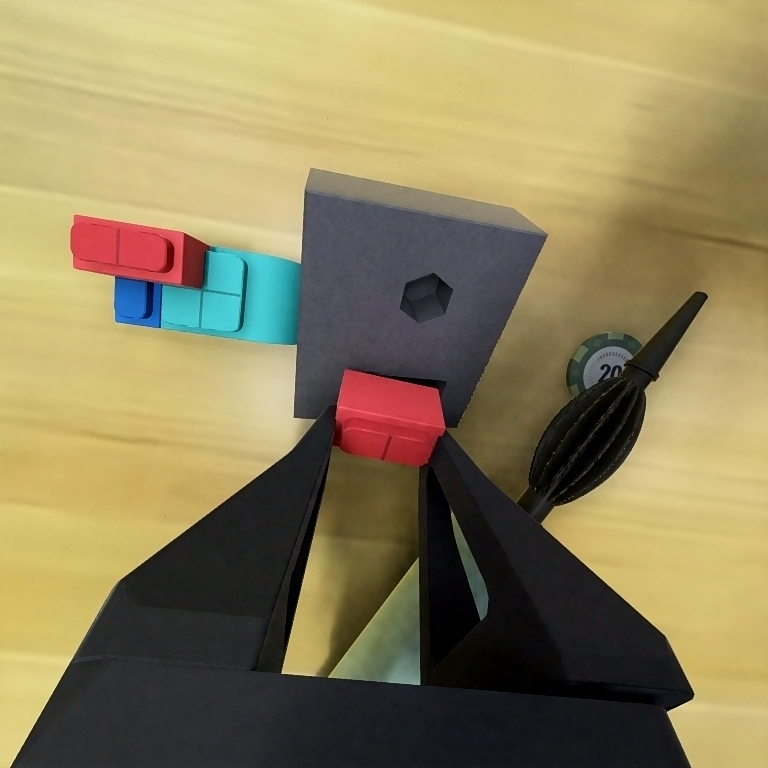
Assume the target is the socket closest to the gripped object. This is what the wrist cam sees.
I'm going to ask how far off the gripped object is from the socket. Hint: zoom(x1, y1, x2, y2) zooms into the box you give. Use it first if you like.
zoom(280, 280, 490, 490)
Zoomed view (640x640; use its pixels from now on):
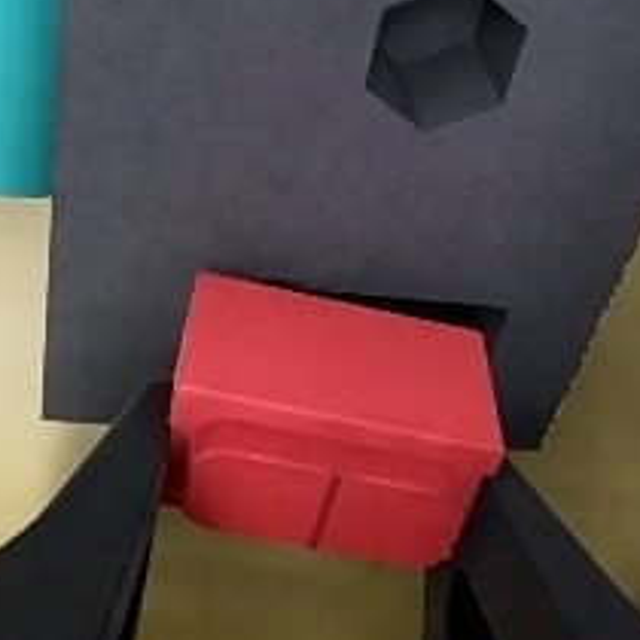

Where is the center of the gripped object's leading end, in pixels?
(325, 357)

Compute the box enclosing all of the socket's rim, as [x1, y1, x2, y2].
[213, 283, 510, 407]

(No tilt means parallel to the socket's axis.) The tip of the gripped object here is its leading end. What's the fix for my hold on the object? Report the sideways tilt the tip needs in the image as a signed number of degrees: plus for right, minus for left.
-6°

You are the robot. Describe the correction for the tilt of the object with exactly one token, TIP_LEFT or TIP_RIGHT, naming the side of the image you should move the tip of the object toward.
TIP_LEFT

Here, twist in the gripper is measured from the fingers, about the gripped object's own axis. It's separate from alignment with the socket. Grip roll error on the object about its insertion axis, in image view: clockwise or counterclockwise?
clockwise

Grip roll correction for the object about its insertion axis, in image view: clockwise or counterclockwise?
counterclockwise

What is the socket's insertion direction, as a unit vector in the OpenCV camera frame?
[-0.10, -0.65, 0.75]

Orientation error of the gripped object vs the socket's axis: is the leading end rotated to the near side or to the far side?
far side

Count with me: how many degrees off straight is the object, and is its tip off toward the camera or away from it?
7 degrees, away from the camera.

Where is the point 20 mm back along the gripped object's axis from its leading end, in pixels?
(324, 484)

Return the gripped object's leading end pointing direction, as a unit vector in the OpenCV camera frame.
[0.01, -0.58, 0.82]

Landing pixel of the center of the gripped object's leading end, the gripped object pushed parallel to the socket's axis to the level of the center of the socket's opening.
(320, 323)

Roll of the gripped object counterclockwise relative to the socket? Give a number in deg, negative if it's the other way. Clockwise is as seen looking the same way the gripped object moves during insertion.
-3

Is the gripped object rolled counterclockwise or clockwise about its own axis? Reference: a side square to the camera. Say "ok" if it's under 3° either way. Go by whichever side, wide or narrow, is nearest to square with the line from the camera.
clockwise

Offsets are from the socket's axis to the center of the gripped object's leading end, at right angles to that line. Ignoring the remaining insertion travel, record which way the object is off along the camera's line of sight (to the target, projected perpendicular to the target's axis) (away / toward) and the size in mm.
Toward, 5 mm

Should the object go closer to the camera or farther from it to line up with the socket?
Farther

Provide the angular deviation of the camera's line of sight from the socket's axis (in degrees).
43°

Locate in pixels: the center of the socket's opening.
(359, 349)
